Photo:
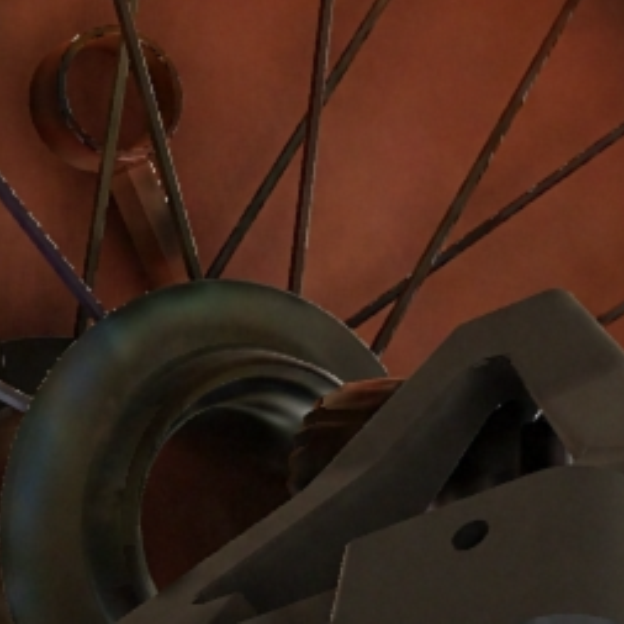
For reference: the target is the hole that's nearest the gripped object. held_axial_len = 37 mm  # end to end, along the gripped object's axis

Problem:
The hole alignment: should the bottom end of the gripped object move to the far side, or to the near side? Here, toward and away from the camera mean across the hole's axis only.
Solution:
Near side
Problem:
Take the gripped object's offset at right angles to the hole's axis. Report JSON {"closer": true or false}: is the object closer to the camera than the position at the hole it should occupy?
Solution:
{"closer": false}
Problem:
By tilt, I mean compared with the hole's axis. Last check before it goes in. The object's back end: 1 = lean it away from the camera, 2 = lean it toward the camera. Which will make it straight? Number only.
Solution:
2
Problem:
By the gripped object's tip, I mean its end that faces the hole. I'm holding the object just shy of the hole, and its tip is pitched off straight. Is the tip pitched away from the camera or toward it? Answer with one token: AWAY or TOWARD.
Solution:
TOWARD
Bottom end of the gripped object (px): (346, 484)
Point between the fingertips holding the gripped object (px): (561, 393)
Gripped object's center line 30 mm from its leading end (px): (552, 460)
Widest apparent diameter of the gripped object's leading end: 195 px
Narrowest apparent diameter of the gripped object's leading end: 126 px
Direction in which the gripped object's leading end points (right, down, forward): [-0.83, 0.19, 0.52]
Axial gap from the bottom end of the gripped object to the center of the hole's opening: 4.8 mm
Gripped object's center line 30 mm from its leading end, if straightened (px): (501, 466)
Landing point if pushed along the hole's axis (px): (324, 487)
